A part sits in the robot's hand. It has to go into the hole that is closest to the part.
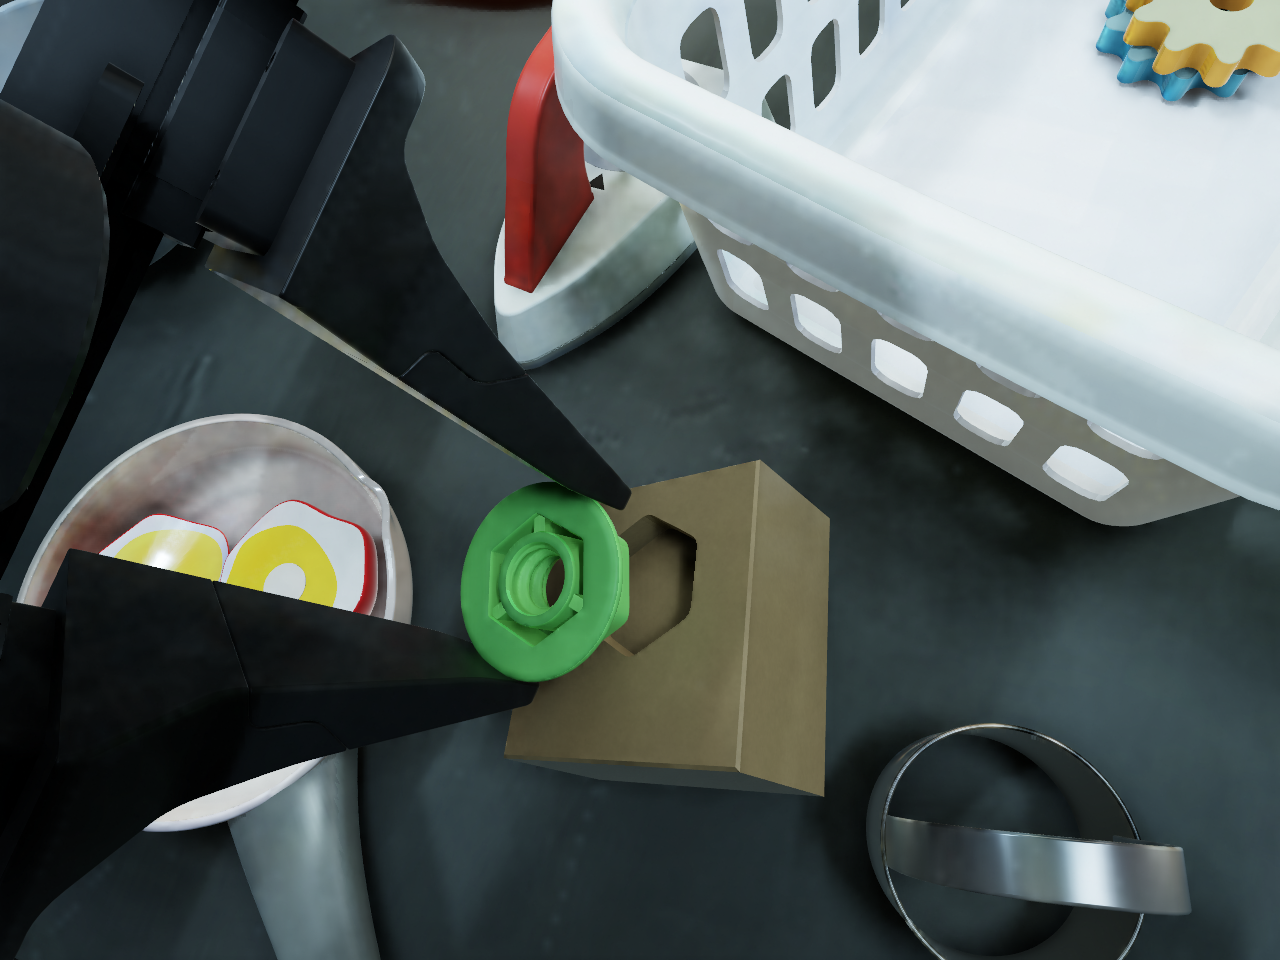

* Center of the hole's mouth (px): (638, 582)
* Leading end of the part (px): (574, 586)
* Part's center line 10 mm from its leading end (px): (541, 579)
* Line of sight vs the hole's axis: 44°
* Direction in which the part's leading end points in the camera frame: [0.51, 0.23, 0.83]
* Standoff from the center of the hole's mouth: 10.3 mm
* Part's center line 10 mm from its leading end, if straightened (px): (536, 568)
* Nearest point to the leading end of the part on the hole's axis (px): (604, 564)
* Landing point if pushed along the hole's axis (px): (610, 603)
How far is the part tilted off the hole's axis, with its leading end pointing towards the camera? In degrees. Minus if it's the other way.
-13
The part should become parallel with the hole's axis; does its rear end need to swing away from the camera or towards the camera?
Away
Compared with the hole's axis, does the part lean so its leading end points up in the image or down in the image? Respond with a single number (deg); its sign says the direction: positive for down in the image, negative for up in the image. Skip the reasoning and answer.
-8
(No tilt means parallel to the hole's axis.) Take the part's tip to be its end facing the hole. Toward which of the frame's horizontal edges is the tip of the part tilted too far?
Toward the top edge
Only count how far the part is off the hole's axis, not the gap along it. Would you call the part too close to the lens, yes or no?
No
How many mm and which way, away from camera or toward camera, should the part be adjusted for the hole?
4.6 mm toward the camera.
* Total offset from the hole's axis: 7.5 mm
